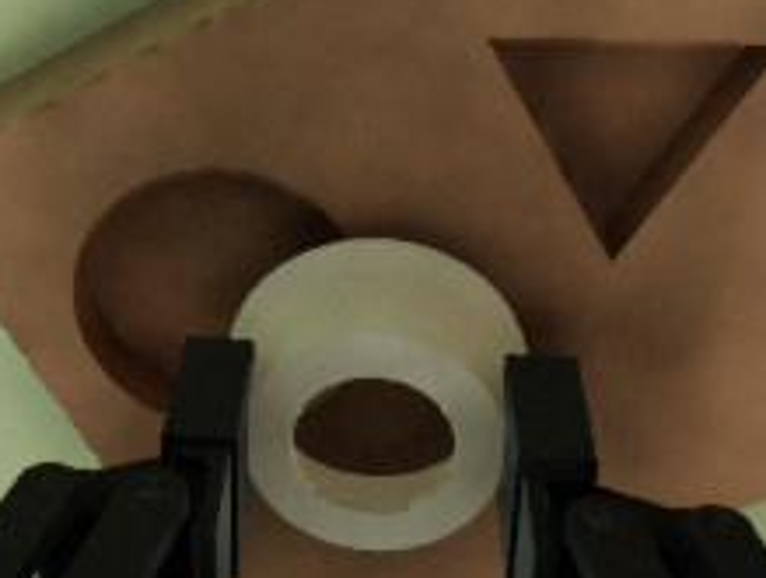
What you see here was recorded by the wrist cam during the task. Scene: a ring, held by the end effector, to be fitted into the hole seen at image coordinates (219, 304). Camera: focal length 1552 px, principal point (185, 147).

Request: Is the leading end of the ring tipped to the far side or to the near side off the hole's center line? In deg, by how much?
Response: 0 degrees

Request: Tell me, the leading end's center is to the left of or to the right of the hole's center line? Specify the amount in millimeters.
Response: right, 19.8 mm

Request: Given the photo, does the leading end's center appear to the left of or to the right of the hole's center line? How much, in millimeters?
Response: right, 19.8 mm

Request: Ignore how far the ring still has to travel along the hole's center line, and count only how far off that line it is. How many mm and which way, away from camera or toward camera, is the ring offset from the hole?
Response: 1.8 mm away from the camera.

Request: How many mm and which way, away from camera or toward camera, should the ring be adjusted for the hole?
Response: 1.8 mm toward the camera.

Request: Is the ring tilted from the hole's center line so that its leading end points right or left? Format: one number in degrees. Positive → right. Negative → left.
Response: -1

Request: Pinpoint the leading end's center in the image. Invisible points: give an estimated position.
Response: (375, 368)

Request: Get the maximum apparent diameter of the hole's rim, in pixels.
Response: 301 px

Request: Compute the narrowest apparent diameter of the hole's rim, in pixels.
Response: 256 px

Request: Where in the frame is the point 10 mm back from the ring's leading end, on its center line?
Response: (374, 417)

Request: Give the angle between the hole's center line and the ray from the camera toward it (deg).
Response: 32 degrees

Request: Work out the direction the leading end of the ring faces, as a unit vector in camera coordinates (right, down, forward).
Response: [0.13, -0.43, 0.90]

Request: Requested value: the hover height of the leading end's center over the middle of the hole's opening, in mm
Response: 6.4 mm

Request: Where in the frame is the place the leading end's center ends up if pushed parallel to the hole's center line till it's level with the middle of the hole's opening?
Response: (376, 340)

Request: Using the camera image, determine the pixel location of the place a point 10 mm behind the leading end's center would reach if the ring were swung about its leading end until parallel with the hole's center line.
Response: (373, 416)

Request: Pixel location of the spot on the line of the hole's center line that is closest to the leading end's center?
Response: (213, 332)
